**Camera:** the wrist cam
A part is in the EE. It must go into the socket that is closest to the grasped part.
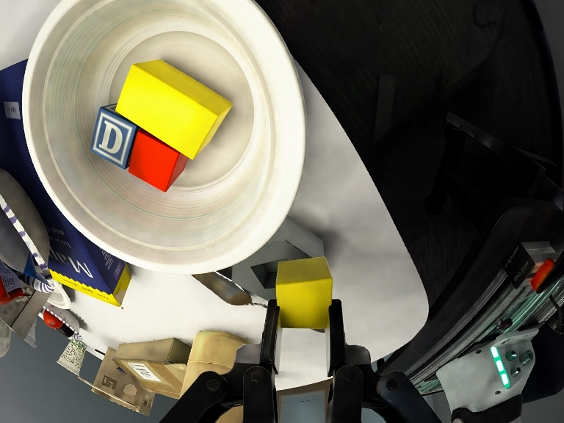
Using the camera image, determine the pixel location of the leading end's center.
(302, 280)
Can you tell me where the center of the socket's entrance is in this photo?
(275, 275)
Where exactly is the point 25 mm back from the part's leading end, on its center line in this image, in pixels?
(304, 302)
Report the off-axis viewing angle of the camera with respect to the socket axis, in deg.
51 degrees
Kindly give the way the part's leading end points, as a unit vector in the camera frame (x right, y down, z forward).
[0.04, -0.20, 0.98]
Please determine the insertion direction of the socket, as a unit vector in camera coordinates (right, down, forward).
[0.07, -0.59, 0.81]
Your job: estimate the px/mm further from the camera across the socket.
0.8
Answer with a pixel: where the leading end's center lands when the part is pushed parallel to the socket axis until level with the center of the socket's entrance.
(302, 254)
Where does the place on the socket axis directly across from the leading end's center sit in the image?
(272, 300)
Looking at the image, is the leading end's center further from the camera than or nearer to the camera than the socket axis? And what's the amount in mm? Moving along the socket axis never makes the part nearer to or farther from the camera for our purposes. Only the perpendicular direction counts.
nearer, 24 mm
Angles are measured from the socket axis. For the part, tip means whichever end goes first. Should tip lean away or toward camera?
toward
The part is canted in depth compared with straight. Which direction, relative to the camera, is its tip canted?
Away from the camera
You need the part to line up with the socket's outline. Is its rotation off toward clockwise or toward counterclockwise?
It's off toward clockwise.
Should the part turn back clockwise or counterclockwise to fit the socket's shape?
counterclockwise
